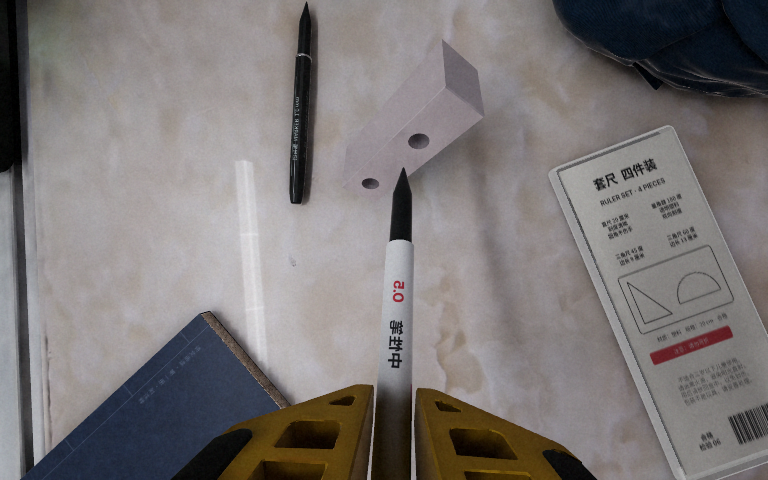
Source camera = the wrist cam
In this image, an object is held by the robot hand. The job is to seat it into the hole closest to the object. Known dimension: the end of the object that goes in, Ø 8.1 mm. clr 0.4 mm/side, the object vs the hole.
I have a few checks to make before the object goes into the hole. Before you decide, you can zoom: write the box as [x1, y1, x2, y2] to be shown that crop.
[340, 120, 480, 260]
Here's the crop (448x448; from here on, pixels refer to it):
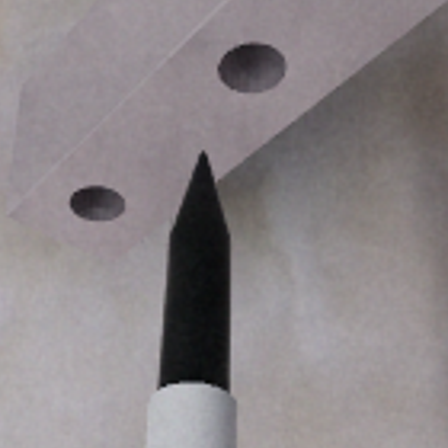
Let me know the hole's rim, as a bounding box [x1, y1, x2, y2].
[217, 42, 286, 93]
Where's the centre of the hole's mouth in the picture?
(252, 69)
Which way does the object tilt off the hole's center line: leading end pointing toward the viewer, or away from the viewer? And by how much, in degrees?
4 degrees away
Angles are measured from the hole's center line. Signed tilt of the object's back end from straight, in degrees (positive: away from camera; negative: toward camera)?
-4°
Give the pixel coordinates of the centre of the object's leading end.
(203, 151)
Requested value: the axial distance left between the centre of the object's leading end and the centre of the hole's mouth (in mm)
8
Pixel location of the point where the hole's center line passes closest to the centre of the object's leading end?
(253, 113)
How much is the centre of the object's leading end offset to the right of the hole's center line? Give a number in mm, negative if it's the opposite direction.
-6
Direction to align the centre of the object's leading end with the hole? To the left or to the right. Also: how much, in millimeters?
6 mm right
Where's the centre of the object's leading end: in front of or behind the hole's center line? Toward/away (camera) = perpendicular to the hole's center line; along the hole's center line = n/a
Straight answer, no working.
Behind
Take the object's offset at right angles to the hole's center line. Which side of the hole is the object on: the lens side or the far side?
the far side
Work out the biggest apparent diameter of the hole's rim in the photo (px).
69
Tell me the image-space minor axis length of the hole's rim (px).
51
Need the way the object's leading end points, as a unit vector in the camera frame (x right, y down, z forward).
[0.06, -0.85, 0.53]
